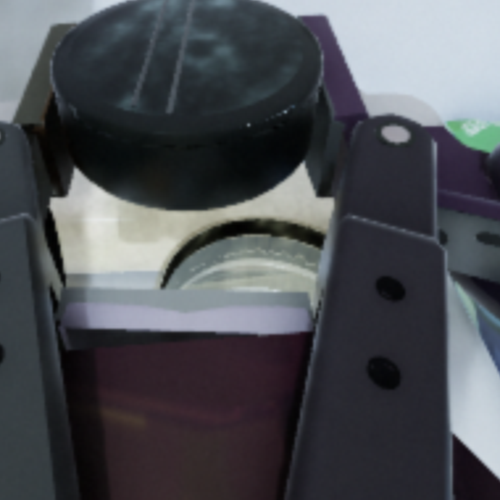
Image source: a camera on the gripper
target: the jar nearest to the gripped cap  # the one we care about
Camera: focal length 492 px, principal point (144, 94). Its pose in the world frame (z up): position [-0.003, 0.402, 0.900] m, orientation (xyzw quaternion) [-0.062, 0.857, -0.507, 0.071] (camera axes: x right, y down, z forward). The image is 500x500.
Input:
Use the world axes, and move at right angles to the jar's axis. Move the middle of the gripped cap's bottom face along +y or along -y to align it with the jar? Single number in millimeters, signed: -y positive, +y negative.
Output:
-26.1
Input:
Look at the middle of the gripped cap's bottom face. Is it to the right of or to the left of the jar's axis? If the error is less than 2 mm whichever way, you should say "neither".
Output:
Left
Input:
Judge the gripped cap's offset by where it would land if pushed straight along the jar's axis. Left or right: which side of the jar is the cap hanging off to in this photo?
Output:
left
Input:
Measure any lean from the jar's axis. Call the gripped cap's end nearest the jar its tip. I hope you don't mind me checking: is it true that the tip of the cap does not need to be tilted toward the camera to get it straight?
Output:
No
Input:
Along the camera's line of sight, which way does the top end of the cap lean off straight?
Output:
Toward the camera
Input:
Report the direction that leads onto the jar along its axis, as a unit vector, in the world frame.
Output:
[0.00, 0.00, -1.00]
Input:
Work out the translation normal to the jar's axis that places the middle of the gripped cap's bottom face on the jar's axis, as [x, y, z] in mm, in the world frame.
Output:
[-19.9, 26.1, 0.0]
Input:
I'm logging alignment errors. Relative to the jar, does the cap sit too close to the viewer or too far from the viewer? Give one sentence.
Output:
It sits too far from the viewer.
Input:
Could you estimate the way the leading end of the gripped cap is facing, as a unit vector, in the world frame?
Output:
[0.01, -0.13, -0.99]
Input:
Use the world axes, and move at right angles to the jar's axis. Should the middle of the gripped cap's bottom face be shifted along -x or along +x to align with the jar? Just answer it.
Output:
-x
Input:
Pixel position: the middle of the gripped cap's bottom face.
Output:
(185, 119)
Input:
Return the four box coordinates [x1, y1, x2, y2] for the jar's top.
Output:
[152, 214, 412, 432]
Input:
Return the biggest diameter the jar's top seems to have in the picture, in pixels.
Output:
268 px
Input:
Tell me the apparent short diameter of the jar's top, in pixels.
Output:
207 px
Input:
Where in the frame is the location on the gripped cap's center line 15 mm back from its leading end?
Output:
(183, 63)
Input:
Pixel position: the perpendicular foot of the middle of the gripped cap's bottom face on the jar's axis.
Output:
(284, 202)
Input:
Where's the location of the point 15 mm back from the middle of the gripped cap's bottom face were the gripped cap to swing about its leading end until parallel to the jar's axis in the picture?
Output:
(184, 58)
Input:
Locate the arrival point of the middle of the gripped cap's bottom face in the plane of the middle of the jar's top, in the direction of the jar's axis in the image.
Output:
(187, 203)
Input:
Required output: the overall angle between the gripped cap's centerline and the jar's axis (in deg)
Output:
8°
